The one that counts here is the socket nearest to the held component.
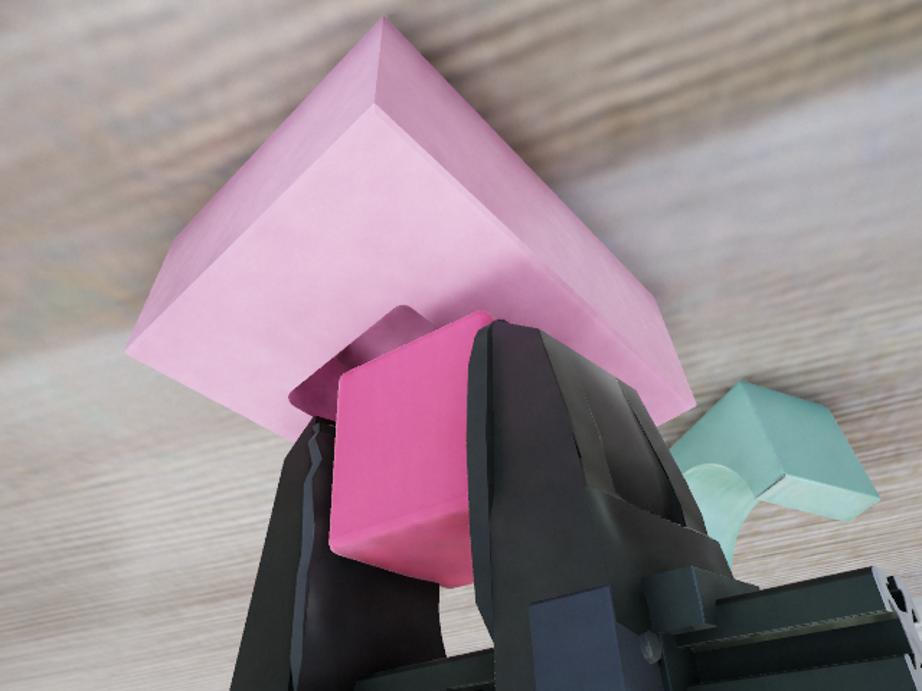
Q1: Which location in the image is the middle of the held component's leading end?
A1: (459, 380)
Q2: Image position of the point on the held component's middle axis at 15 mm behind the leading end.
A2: (464, 463)
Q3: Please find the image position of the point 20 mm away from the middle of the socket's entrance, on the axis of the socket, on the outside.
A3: (406, 491)
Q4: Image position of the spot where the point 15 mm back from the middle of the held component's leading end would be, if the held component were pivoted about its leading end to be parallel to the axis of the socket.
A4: (464, 452)
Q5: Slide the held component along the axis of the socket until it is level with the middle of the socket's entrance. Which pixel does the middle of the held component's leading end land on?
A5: (458, 362)
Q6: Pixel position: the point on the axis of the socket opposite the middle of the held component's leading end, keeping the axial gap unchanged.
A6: (407, 416)
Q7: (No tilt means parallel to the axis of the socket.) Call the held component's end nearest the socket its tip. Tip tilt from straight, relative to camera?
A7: 12° toward the camera.
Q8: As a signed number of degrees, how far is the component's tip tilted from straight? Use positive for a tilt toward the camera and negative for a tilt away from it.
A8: +12°
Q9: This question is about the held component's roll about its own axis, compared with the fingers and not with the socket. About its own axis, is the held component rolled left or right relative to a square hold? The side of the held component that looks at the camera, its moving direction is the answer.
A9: right
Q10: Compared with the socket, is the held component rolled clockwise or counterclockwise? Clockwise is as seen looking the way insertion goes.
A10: clockwise
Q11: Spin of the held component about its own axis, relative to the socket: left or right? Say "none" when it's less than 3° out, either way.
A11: right
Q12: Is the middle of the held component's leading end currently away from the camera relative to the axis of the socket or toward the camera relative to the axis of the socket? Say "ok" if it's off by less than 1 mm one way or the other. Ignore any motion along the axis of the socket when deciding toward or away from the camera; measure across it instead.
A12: toward
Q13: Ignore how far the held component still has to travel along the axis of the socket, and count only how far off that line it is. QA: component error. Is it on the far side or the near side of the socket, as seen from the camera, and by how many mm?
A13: Near side, 9 mm
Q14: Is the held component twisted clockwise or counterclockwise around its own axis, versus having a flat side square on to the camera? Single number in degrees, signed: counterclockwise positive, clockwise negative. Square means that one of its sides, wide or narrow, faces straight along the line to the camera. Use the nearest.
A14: 33
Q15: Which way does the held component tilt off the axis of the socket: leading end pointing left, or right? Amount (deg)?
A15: 1° left
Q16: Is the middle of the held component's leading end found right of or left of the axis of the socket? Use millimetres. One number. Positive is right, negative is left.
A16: 9
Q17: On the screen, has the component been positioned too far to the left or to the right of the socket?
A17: It has been positioned too far to the right.
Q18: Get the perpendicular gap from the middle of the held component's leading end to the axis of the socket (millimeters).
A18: 13
